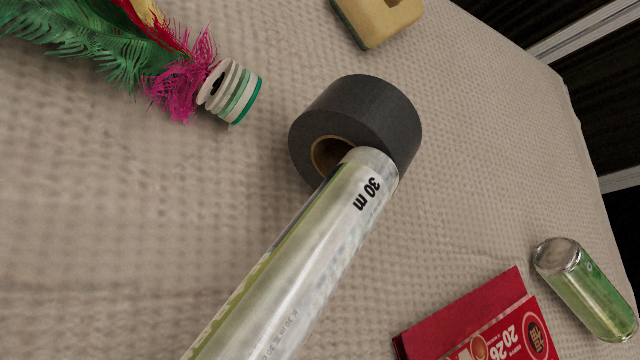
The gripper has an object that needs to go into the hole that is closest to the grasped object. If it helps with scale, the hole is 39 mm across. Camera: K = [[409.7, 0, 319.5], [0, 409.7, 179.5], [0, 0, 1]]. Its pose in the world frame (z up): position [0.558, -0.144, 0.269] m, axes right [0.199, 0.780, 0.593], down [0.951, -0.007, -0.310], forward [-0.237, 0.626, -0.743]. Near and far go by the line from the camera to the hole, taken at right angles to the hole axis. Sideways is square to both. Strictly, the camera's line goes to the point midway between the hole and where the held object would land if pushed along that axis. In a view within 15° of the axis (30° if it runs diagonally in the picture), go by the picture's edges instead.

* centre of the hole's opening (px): (339, 163)
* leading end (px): (371, 169)
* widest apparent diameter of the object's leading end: 59 px
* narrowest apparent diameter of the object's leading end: 42 px
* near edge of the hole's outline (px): (351, 145)
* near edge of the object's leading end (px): (385, 152)
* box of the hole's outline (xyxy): [313, 138, 366, 186]
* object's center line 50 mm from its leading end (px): (334, 223)
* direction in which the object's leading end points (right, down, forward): [0.49, -0.60, 0.64]
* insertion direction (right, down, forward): [0.47, -0.61, 0.63]
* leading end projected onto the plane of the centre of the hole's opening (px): (372, 168)
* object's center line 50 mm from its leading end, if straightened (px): (335, 224)
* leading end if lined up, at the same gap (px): (338, 164)
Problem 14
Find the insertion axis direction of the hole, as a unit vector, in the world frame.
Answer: [-0.64, 0.77, 0.00]
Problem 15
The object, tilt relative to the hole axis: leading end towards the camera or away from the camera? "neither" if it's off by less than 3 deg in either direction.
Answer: neither
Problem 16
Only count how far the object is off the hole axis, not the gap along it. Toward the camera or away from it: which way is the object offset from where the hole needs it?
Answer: Toward
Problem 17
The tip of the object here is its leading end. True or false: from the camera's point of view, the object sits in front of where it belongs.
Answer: True
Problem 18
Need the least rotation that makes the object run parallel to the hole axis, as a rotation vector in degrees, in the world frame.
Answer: [0, 0, 1]
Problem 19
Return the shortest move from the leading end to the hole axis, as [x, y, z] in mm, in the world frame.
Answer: [-10.4, -8.6, -19.5]
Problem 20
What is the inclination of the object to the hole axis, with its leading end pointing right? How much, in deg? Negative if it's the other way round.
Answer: 1
